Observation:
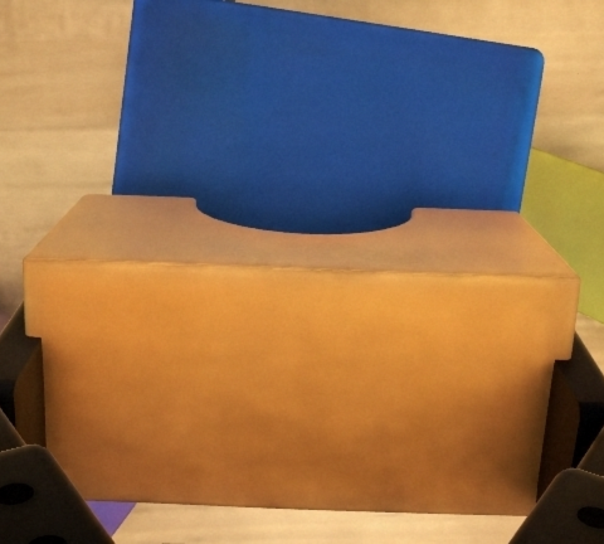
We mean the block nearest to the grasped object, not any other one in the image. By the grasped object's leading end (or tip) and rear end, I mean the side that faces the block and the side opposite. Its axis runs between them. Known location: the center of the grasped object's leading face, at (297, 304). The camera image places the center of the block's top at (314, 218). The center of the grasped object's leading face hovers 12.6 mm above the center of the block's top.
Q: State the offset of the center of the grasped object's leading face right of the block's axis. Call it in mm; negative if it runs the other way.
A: -3.4

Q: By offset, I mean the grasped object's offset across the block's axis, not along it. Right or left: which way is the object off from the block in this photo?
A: It's off to the left.

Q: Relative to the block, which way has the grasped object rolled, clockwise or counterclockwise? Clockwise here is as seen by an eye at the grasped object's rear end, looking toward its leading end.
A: Counterclockwise

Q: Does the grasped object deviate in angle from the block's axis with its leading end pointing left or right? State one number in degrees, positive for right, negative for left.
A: 1

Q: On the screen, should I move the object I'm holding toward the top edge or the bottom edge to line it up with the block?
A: top

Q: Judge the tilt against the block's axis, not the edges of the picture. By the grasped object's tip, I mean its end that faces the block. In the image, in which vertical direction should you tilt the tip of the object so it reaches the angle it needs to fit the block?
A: Down
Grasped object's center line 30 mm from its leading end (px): (298, 369)
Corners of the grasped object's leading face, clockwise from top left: (83, 191), (519, 210), (497, 408), (87, 392)
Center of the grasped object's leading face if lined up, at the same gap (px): (317, 222)
